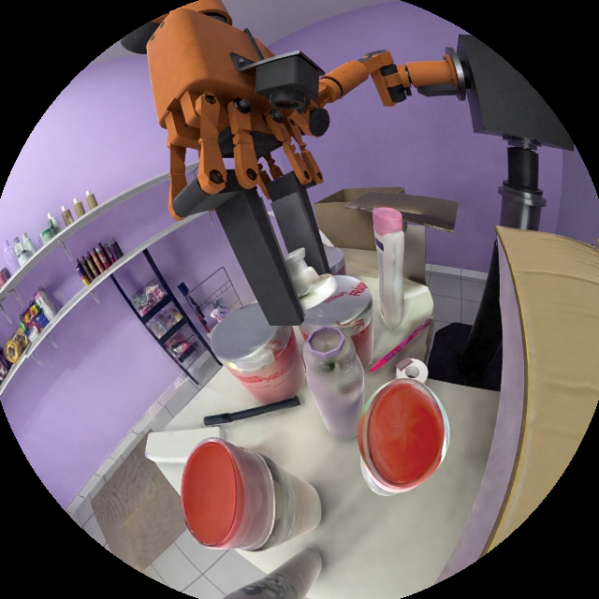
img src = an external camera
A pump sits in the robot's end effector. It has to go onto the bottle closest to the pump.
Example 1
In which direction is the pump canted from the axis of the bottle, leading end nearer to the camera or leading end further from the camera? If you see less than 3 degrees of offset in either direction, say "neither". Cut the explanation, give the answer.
Nearer
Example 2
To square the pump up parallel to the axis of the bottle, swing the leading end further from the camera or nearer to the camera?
Further
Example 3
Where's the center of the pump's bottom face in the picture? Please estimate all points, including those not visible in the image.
[313, 298]
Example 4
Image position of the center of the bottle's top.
[325, 339]
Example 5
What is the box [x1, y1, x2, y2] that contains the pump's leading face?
[290, 283, 338, 313]
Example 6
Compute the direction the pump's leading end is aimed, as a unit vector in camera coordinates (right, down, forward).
[0.50, 0.83, 0.25]
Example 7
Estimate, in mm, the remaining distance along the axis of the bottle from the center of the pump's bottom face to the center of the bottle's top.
35.5 mm
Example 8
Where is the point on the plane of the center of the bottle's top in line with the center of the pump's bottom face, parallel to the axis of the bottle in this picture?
[324, 339]
